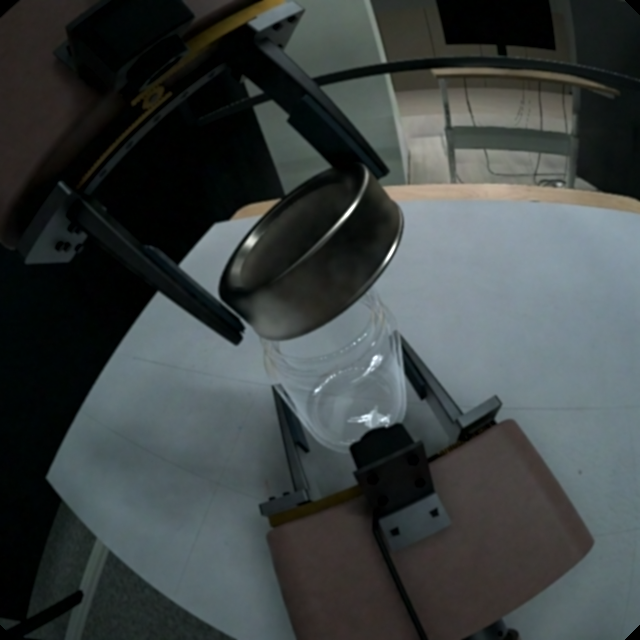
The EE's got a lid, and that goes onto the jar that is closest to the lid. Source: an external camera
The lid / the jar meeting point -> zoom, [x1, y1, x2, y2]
[130, 140, 480, 490]
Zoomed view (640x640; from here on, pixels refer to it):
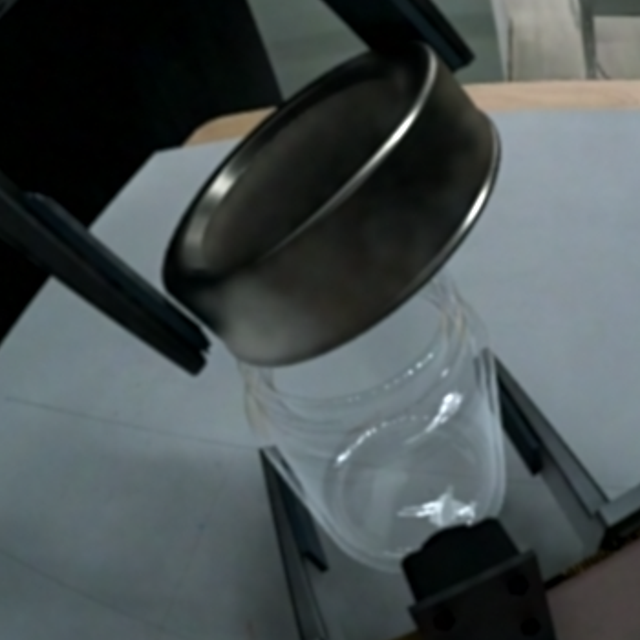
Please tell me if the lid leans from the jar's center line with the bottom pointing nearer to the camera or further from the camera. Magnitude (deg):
7° nearer
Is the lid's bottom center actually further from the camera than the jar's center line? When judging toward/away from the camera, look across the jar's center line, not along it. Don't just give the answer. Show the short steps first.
Bottom at x=346, y=220, jar at x=340, y=311
Gap along the axis ≈ 31.8 mm
Pushed straight on, it lands at x=380, y=321
Its miss has a component of 23.7 px nearer to the camera
Scale that way ≈ 2.71 px/mm
Offset = 23.7 / 2.71 = 8.7 mm
=> No
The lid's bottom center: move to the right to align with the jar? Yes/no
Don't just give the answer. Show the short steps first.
Bottom at x=346, y=220, jar at x=340, y=311
Gap along the axis ≈ 31.8 mm
Pushed straight on, it lands at x=380, y=321
Its miss has a component of 34.1 px to the right
Scale that way ≈ 3.93 px/mm
Offset = 34.1 / 3.93 = 8.7 mm
=> No
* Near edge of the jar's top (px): x=370, y=399
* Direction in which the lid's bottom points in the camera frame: [0.61, 0.56, 0.56]
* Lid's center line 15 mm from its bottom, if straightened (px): x=325, y=161
